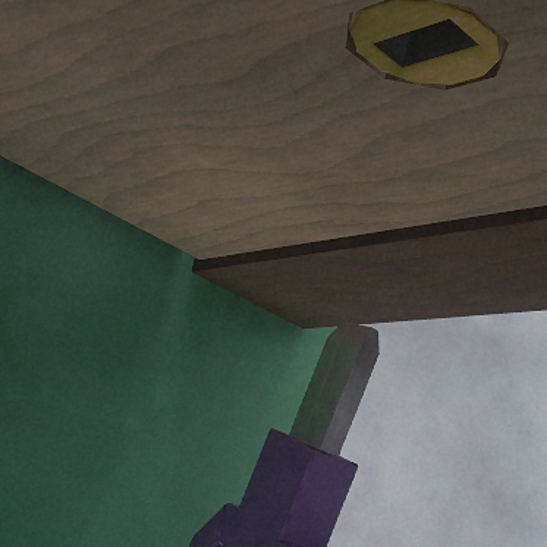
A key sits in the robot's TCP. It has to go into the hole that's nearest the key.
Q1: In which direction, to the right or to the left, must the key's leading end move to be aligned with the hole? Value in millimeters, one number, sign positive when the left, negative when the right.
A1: -0.1
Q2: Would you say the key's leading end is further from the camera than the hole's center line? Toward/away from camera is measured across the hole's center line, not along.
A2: Yes
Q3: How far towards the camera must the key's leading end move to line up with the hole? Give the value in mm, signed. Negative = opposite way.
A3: 4.8
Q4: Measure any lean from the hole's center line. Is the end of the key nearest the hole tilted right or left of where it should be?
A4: right
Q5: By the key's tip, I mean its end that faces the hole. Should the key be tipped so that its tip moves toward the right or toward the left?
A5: Its tip should move toward the left.
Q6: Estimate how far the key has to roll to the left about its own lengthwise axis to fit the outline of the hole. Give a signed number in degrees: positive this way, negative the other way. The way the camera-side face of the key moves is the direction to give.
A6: -19.2
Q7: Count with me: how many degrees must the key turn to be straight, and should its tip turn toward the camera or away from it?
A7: 11.2 degrees, away from the camera.
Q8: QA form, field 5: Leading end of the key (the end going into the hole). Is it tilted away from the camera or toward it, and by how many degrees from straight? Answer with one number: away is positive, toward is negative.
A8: -11.2°
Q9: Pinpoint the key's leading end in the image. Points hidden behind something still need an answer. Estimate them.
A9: (360, 325)
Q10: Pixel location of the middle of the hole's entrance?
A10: (424, 44)
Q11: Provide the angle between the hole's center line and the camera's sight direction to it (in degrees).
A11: 59.2
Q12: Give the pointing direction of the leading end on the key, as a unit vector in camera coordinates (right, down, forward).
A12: [0.37, -0.93, 0.01]
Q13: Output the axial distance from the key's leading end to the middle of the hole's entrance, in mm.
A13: 34.9
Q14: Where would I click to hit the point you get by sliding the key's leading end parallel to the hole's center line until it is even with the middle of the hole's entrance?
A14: (418, 64)
